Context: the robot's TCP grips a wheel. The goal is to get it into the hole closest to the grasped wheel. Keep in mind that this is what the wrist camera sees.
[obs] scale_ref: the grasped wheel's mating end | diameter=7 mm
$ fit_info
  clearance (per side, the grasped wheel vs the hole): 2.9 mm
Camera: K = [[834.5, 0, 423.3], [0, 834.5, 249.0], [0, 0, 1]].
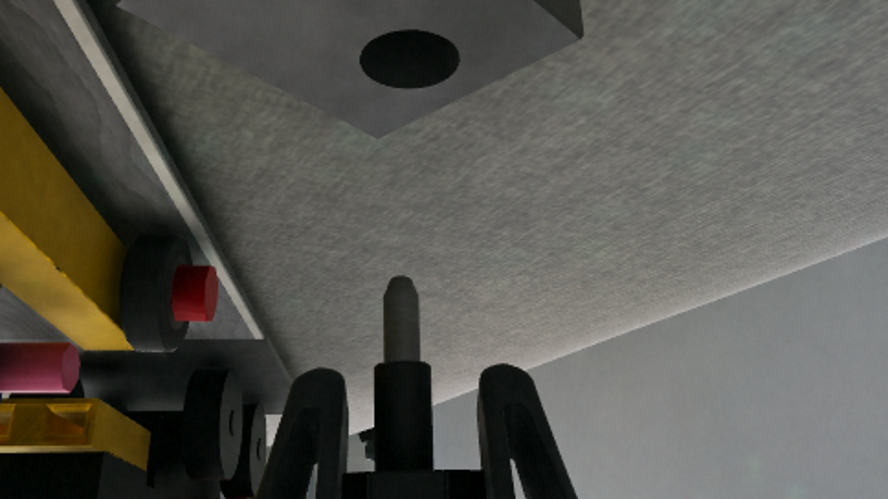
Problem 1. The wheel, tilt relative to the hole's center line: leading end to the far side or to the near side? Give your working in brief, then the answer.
Leading end at (400, 277)
20 mm back along its center line: (403, 440)
If it were straight, that would be at (403, 438)
The difference has a component of 2.8 px to the far side
At about 1.42 px/mm, that's 2.8 / 1.42 = 2.0 mm
Its tail end leans asin(2.0 / 20) = 6° that way, so its leading end points to the near side
Answer: Near side

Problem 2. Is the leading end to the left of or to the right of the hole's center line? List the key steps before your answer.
Leading end at (400, 277), hole at (409, 60)
Gap along the axis ≈ 26.1 mm
Pushed straight in, it lands at (398, 99)
Its miss has a component of 12.3 px left
Scale that way ≈ 7.54 px/mm
Offset = 12.3 / 7.54 = 1.6 mm
Answer: Left

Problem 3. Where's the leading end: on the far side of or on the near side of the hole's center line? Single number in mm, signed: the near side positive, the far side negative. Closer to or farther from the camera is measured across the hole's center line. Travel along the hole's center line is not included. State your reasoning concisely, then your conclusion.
Leading end at (400, 277), hole at (409, 60)
Gap along the axis ≈ 26.1 mm
Pushed straight in, it lands at (398, 99)
Its miss has a component of 38.6 px to the far side
Scale that way ≈ 4.26 px/mm
Offset = 38.6 / 4.26 = 9.1 mm
Answer: -9.1

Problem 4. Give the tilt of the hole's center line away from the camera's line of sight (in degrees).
55 degrees

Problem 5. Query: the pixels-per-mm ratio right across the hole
7.8

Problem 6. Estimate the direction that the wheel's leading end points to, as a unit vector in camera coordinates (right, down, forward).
[-0.03, -0.96, 0.28]

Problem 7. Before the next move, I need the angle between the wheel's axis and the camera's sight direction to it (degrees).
75 degrees

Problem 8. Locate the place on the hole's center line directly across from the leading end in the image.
(413, 250)
